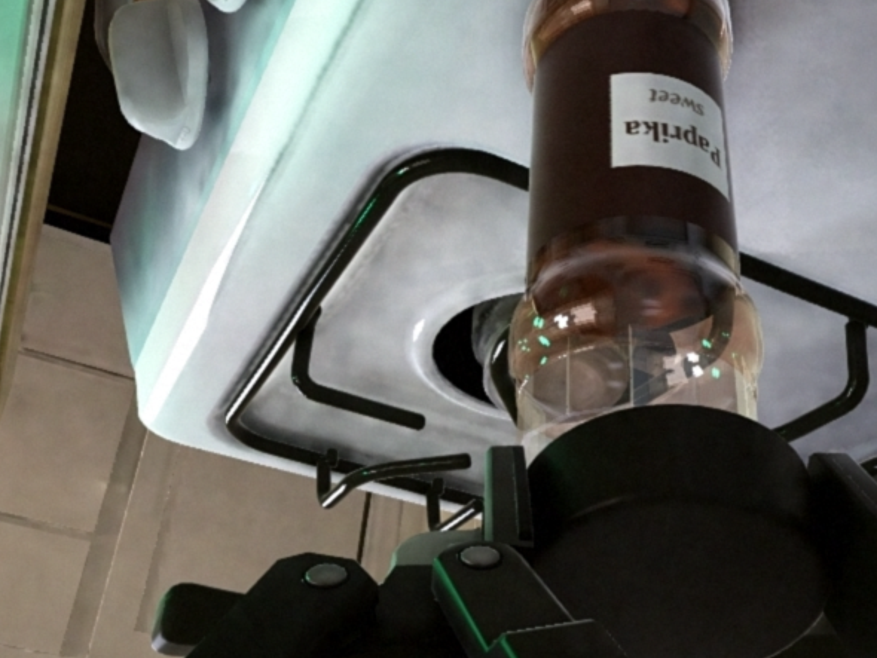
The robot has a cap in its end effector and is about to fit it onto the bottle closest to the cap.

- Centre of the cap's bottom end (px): (660,507)
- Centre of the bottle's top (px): (634,460)
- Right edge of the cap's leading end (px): (811,500)
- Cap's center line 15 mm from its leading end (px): (669,578)
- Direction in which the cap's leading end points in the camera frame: [0.08, -0.66, 0.75]
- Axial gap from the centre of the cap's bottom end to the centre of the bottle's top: 11.3 mm
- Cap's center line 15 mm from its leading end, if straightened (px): (663,592)
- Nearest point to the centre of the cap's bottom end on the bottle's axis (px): (636,517)
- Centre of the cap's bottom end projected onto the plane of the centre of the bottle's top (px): (658,448)

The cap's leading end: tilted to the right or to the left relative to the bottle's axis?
Left

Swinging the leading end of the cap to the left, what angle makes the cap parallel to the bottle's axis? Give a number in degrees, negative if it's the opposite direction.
-4

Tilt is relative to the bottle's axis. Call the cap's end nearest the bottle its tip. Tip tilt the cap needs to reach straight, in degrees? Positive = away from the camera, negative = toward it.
-18°

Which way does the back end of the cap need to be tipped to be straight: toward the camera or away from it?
The back end needs to be tipped away from the camera.

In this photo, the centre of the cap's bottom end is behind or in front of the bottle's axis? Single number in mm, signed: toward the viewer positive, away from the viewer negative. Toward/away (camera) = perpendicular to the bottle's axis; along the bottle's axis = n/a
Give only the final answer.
4.7

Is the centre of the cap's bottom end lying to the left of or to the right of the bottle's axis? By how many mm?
Right, 4.1 mm
